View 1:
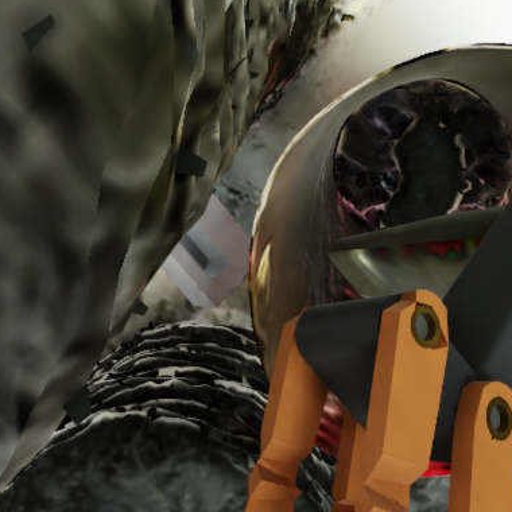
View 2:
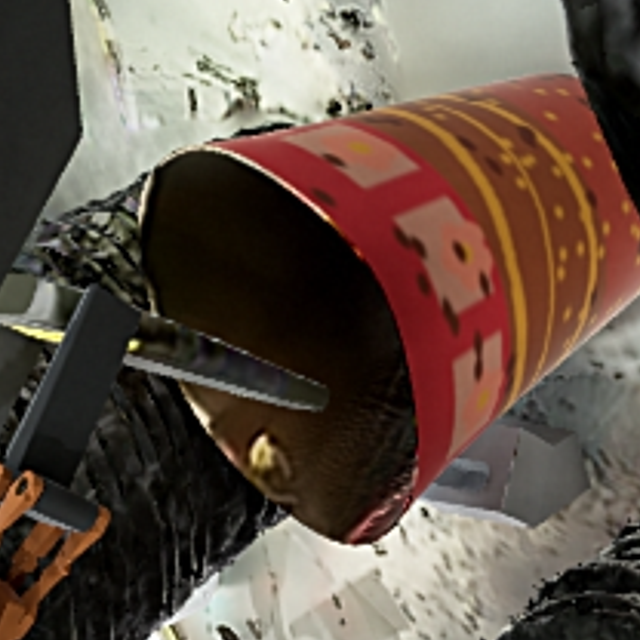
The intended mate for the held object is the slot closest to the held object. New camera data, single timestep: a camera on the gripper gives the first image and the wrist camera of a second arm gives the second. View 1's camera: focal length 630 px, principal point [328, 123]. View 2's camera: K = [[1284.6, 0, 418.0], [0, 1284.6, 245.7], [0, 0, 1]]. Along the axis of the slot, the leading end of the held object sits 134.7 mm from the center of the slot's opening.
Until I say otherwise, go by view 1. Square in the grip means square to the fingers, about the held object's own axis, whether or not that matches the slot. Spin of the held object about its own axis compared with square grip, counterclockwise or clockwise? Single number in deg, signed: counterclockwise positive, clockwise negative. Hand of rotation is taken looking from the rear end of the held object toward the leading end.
1.1

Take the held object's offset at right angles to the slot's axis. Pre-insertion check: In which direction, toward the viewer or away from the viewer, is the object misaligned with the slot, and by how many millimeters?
Away from the viewer, 7 mm

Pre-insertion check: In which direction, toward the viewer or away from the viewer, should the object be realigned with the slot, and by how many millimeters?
Toward the viewer, 7 mm

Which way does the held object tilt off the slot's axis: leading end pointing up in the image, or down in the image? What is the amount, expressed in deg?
up, 1.0 deg

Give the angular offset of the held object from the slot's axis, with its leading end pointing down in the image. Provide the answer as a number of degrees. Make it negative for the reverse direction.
-1.0

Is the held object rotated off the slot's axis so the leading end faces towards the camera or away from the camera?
away
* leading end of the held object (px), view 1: [352, 268]
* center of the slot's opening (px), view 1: [202, 249]
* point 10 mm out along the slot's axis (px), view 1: [209, 249]
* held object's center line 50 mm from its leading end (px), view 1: [428, 271]
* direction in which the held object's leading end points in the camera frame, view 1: [-0.49, 0.17, 0.85]
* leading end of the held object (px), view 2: [306, 397]
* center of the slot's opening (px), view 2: [458, 473]
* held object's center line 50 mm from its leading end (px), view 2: [219, 367]
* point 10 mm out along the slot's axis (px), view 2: [447, 468]
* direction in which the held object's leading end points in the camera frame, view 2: [0.64, 0.32, 0.70]
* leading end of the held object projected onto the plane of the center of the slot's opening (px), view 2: [477, 480]
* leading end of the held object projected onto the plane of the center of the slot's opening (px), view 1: [213, 267]

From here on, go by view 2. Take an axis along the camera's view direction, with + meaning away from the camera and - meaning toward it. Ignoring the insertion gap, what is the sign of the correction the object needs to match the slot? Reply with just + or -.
+

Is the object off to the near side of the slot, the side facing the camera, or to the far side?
near
